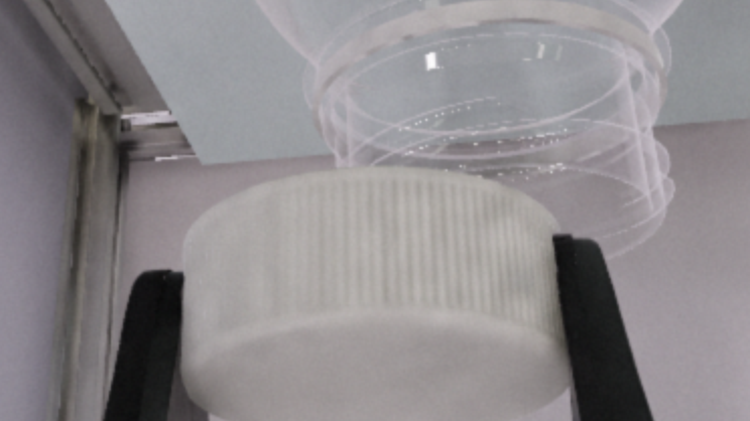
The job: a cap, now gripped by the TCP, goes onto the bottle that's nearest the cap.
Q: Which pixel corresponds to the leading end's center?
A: x=371, y=252

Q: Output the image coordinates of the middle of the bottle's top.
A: x=500, y=229

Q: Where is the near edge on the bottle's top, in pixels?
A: x=503, y=162

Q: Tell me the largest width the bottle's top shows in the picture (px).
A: 328

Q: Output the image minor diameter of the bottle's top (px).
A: 117

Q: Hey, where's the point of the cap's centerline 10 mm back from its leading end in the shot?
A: x=374, y=337

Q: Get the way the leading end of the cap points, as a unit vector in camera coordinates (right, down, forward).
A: [-0.01, -0.83, 0.56]

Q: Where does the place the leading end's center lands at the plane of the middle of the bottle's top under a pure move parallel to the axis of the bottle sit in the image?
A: x=370, y=233

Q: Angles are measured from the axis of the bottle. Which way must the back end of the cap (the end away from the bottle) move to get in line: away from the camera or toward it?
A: Away from the camera

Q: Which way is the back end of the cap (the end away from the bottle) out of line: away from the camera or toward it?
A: Toward it

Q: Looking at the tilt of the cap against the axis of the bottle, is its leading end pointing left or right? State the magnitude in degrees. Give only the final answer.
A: 0°
